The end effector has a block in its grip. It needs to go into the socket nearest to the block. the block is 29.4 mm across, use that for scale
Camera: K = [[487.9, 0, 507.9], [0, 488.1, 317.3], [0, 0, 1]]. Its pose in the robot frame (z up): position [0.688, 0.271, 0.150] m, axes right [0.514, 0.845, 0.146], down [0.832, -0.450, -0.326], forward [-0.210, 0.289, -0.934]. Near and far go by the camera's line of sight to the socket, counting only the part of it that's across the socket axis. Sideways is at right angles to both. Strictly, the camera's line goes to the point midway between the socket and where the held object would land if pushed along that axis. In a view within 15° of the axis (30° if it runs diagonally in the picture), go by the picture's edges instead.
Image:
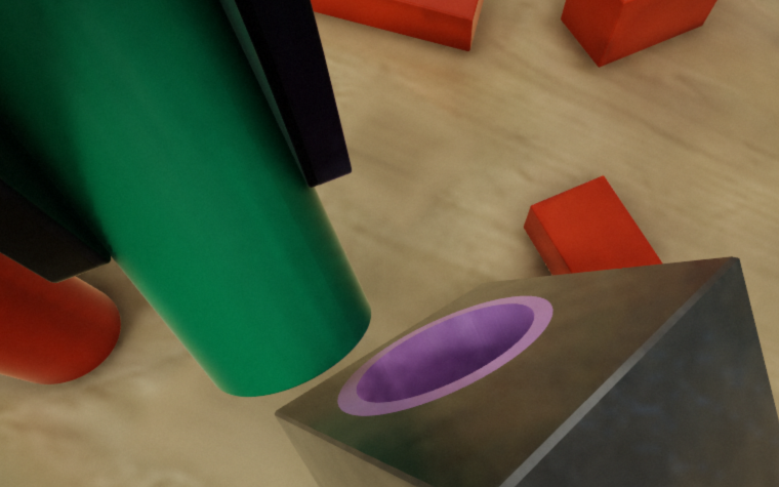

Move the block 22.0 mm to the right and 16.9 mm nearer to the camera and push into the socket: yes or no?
No. Tilt the block's rear end 20.4° further from the camera, pivoting on its leading end. Then make that move, and slide it straight in.
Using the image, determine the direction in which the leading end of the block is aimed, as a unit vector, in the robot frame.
[0.62, 0.00, -0.78]
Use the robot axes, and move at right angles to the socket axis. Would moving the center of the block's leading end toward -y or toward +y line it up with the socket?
+y
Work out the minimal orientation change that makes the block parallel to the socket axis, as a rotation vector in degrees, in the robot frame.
[0, -20, 0]
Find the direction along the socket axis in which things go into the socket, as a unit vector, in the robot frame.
[0.86, 0.00, -0.51]
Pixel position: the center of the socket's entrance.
(445, 347)
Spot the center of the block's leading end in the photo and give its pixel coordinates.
(295, 338)
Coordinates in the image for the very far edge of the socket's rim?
(425, 329)
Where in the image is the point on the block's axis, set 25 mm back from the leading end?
(219, 216)
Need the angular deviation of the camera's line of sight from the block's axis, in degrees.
60.3°
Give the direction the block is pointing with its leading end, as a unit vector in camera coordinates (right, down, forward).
[0.20, 0.78, 0.60]
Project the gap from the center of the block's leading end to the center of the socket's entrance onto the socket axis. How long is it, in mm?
9.4 mm
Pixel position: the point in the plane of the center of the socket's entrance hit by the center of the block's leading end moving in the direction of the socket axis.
(319, 381)
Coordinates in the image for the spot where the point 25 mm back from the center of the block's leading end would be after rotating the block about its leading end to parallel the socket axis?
(221, 209)
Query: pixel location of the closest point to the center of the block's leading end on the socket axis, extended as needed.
(422, 297)
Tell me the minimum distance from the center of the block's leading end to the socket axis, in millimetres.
27.8 mm
